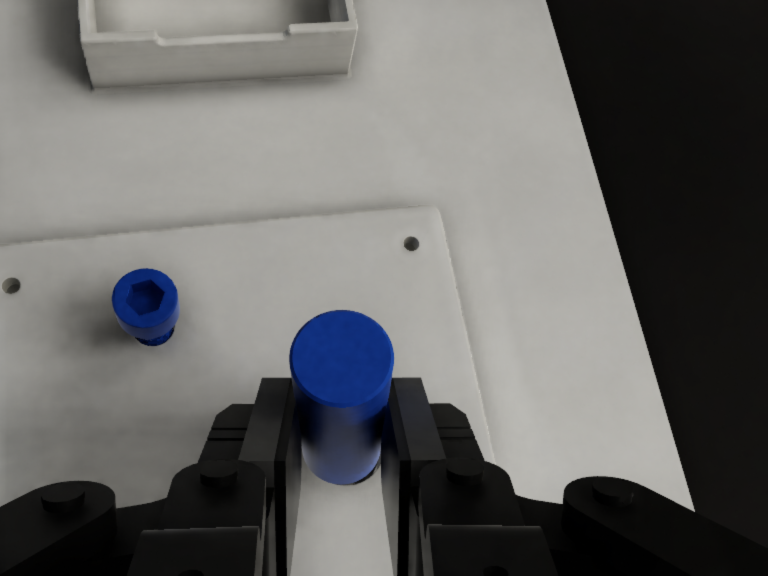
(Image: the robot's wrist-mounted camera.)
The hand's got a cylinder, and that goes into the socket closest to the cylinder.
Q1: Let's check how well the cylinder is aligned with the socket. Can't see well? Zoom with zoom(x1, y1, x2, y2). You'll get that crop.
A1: zoom(230, 366, 440, 576)
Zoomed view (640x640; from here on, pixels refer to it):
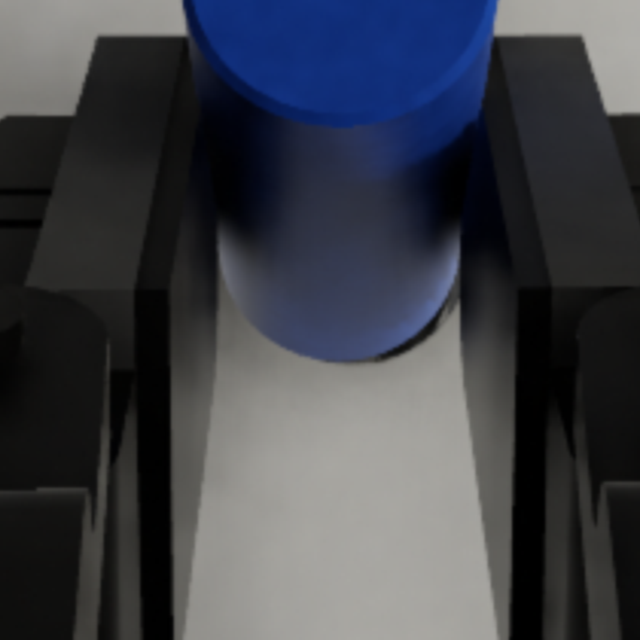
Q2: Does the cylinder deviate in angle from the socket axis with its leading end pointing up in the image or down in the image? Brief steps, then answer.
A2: Leading end at (339, 243)
30 mm back along its center line: (340, 96)
If it were straight, that would be at (400, 144)
The difference has a component of 47.2 px up in the image
At about 17.34 px/mm, that's 47.2 / 17.34 = 2.7 mm
Its tail end leans asin(2.7 / 30) = 5° that way, so its leading end points down in the image
Answer: Down
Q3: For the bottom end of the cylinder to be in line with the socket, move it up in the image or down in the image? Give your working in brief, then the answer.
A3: Leading end at (339, 243), socket at (351, 240)
Gap along the axis ≈ 10.6 mm
Pushed straight in, it lands at (322, 271)
Its miss has a component of 31.6 px down in the image
Scale that way ≈ 14.09 px/mm
Offset = 31.6 / 14.09 = 2.2 mm
Answer: Up
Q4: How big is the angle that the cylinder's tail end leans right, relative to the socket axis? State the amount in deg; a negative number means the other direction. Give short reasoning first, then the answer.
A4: Leading end at (339, 243)
30 mm back along its center line: (340, 96)
If it were straight, that would be at (400, 144)
The difference has a component of 60.9 px left
At about 17.54 px/mm, that's 60.9 / 17.54 = 3.5 mm
Its tail end leans asin(3.5 / 30) = 7° that way, so its leading end points right
Answer: -7
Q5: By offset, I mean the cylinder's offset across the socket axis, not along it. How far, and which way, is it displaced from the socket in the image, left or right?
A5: 2.0 mm left
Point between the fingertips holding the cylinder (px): (338, 236)
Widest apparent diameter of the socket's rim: 242 px
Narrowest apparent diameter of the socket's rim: 237 px
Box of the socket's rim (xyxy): [230, 121, 470, 362]
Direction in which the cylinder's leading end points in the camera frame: [-0.04, 0.44, 0.90]
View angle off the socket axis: 13 degrees
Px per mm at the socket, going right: 14.0
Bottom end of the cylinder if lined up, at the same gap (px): (369, 211)
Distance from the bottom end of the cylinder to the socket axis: 3.0 mm
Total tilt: 8 degrees
